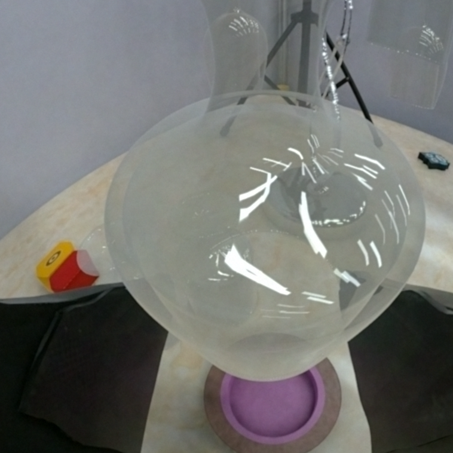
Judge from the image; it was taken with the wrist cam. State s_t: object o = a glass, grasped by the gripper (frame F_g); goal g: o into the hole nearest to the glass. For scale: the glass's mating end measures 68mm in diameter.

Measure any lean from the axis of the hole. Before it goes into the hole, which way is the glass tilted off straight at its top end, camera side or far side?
Camera side

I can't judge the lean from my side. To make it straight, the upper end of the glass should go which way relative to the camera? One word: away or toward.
away

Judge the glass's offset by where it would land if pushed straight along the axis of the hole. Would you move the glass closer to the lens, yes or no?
Yes

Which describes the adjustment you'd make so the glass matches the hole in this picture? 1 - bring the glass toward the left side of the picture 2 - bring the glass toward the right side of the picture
2

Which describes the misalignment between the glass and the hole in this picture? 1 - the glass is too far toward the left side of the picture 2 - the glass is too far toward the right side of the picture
1

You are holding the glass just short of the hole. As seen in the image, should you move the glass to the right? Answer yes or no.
Yes
